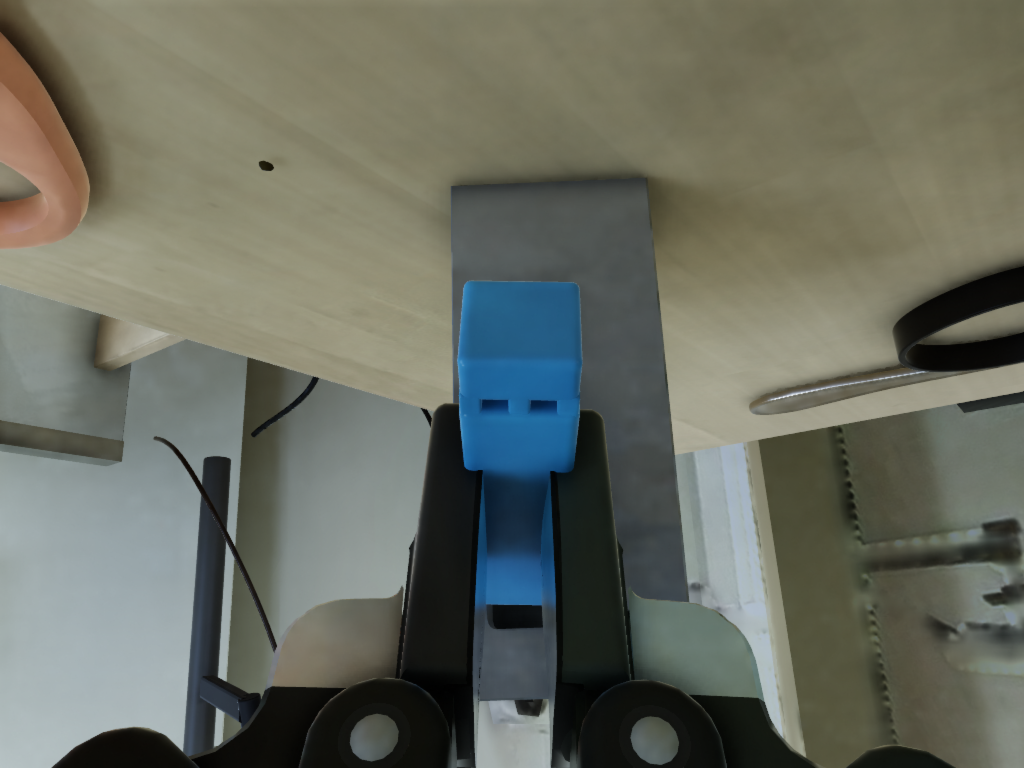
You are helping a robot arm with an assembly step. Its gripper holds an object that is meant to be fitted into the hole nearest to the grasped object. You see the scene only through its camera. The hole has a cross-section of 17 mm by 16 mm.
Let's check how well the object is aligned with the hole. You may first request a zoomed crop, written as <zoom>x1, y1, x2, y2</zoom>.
<zoom>360, 400, 690, 730</zoom>
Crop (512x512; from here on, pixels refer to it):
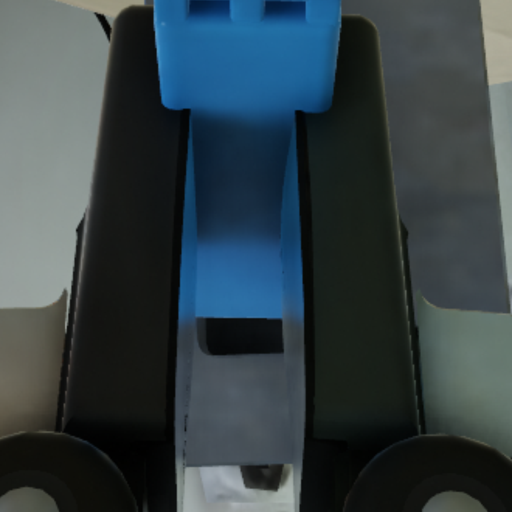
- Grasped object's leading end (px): (245, 269)
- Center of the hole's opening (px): (271, 279)
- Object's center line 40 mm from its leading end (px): (250, 56)
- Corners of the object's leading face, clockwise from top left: (186, 217), (305, 219), (307, 324), (181, 321)
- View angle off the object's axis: 23.1 degrees
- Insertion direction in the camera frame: [0.03, 0.31, 0.95]
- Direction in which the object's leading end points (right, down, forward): [0.00, 0.60, 0.80]
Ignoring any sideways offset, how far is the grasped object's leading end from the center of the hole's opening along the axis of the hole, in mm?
Unclear when looking along the axis: probably 2 to 17 mm. A look from the side would help.
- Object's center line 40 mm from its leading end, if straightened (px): (234, 226)
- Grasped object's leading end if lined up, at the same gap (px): (271, 270)
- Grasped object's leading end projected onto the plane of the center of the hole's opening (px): (247, 277)
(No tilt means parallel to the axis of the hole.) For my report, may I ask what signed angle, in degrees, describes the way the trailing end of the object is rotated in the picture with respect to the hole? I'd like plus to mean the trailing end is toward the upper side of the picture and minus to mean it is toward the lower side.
+18.9°
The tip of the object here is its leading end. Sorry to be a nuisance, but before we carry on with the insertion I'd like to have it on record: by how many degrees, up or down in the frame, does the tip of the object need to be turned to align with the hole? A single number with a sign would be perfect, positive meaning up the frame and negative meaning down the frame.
+18.9°
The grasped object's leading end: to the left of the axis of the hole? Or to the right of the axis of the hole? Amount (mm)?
Left, 2.7 mm
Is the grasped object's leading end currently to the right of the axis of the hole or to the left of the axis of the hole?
Left
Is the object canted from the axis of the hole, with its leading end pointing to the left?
Yes
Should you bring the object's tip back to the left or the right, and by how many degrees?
The right, 1.6°
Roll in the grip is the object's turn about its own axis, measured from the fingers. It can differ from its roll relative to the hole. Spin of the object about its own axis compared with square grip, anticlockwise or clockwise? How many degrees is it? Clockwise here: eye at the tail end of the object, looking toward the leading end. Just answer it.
Anticlockwise, 0.3 degrees
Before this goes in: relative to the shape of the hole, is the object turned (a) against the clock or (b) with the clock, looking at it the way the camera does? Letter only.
b
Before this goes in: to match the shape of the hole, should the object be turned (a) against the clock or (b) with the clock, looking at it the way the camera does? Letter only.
a
